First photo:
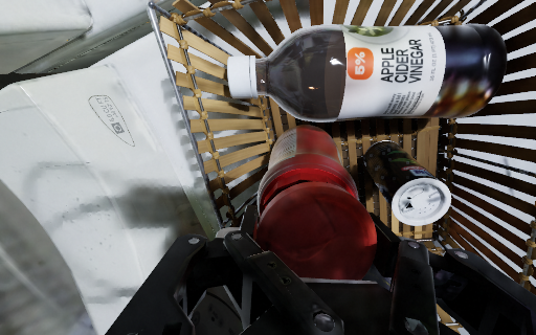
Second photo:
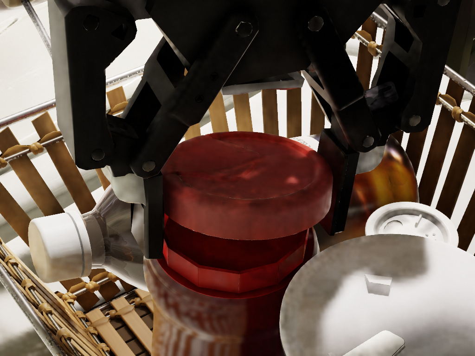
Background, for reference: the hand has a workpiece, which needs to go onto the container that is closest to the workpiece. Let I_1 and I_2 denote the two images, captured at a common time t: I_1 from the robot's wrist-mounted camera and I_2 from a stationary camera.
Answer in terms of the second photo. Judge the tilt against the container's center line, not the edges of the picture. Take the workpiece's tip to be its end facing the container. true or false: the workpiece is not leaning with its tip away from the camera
true
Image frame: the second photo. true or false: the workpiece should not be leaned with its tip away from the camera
false
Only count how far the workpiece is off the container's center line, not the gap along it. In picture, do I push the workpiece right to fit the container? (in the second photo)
No
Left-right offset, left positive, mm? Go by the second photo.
-3.5 mm
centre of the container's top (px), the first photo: (307, 221)
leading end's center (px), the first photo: (313, 235)
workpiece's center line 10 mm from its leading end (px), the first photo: (316, 243)
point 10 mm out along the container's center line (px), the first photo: (307, 232)
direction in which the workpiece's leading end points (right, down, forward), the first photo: [0.01, -0.17, 0.99]
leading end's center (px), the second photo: (243, 197)
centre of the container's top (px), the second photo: (233, 217)
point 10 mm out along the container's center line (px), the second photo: (234, 198)
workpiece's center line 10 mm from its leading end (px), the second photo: (244, 173)
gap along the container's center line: 11.0 mm
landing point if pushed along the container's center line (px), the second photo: (243, 218)
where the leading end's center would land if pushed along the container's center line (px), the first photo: (312, 224)
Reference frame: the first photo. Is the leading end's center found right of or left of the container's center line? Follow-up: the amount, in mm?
2.9 mm right
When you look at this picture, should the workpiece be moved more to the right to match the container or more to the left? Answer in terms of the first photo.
left
